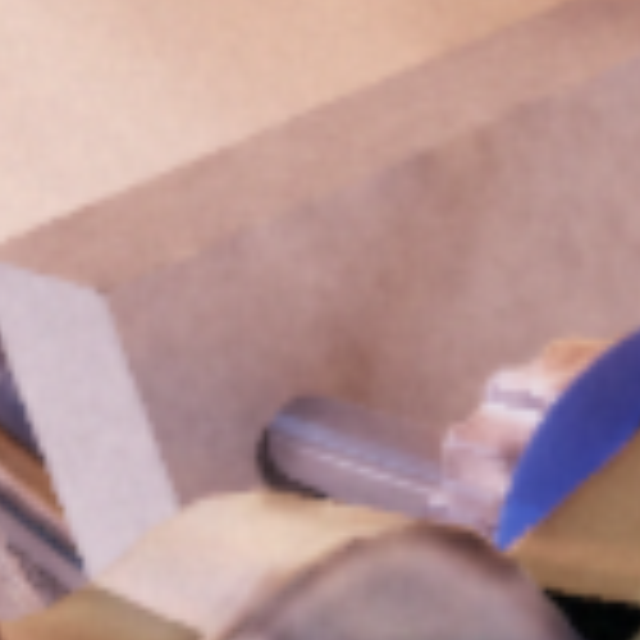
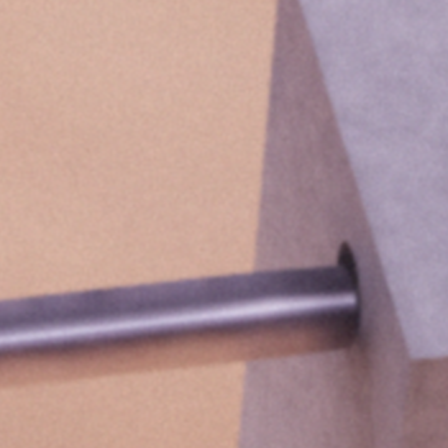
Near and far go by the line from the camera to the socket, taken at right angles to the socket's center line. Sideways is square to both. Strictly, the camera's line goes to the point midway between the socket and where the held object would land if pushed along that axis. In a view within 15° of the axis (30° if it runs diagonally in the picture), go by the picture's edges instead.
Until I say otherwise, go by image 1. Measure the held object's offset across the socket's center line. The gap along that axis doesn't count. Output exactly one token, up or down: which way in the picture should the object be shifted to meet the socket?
down
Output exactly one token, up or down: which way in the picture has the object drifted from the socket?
up
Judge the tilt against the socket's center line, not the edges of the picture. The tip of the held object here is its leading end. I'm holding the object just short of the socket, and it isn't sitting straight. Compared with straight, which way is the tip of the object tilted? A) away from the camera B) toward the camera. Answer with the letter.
A
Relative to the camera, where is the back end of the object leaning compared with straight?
Toward the camera
